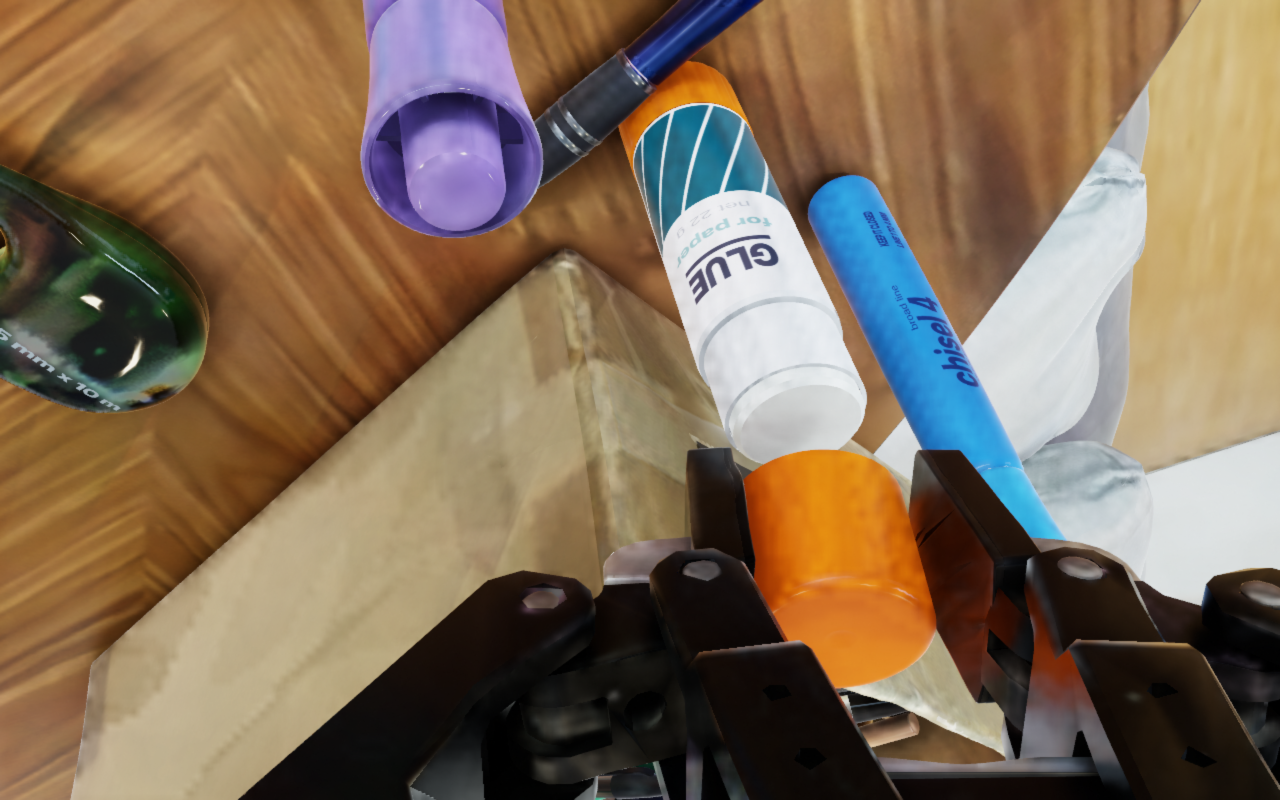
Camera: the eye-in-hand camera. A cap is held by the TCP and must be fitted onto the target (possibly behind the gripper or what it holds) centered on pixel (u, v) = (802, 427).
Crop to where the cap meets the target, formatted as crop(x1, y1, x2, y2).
crop(570, 300, 1010, 740)
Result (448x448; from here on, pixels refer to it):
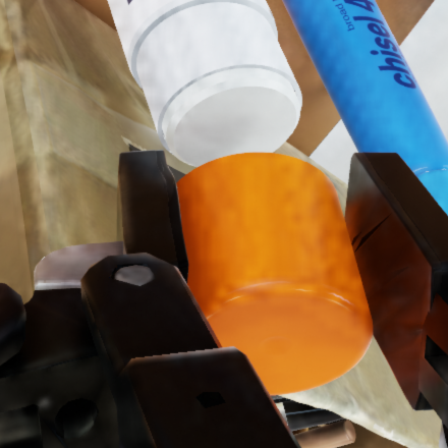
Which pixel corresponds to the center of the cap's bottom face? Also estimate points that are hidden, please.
[249, 211]
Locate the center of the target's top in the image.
[236, 129]
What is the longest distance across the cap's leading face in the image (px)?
178 px
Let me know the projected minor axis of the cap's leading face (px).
115 px
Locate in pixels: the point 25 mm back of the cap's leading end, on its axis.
[271, 345]
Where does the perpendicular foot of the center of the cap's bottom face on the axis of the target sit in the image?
[263, 201]
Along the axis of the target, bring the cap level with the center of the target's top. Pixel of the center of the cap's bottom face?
[223, 140]
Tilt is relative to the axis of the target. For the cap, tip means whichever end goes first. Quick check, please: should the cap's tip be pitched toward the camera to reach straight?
Yes
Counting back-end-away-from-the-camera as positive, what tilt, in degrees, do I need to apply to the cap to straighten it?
8 degrees
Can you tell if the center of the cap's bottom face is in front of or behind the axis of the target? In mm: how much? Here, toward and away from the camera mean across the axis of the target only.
behind, 1.5 mm
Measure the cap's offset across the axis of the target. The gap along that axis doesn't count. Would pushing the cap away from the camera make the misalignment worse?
Yes
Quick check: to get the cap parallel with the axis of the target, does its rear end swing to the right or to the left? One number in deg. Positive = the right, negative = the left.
8
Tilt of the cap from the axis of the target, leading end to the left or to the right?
right
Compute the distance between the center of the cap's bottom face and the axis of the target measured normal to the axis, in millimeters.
3.0 mm
